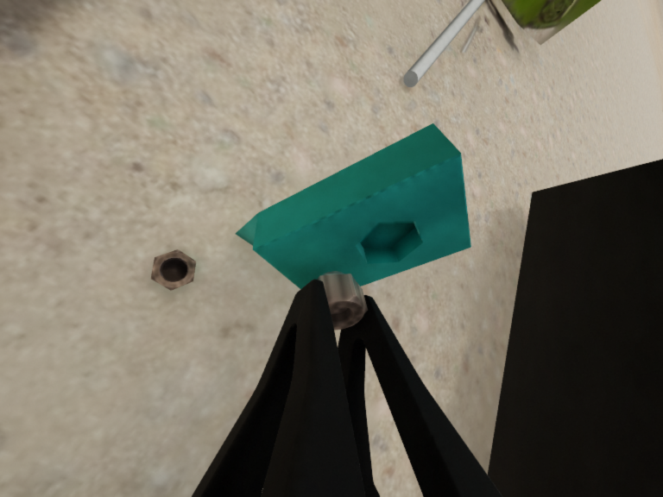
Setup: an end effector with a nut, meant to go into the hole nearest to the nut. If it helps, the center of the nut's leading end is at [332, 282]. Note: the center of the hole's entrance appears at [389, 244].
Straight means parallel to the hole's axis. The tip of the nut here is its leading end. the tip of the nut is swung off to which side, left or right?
left

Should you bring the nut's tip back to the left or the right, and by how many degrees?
The right, 2.6°

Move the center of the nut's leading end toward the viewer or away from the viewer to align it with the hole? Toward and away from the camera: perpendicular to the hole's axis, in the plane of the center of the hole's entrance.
Toward

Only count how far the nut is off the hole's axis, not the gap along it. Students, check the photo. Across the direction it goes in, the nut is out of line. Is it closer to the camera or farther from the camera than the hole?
Farther

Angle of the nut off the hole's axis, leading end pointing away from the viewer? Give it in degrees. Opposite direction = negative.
4.7

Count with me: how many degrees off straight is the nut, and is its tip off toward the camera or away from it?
4.7 degrees, away from the camera.

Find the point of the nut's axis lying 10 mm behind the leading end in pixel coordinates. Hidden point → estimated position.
[336, 303]

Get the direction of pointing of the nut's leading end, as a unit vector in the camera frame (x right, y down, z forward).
[-0.12, -0.67, 0.73]

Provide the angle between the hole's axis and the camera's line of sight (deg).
50.3

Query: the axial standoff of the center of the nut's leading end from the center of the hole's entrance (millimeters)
11

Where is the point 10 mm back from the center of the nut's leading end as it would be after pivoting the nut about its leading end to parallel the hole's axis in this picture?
[335, 304]

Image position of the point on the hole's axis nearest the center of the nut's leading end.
[396, 264]

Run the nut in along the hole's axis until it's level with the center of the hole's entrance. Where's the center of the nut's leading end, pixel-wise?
[330, 261]
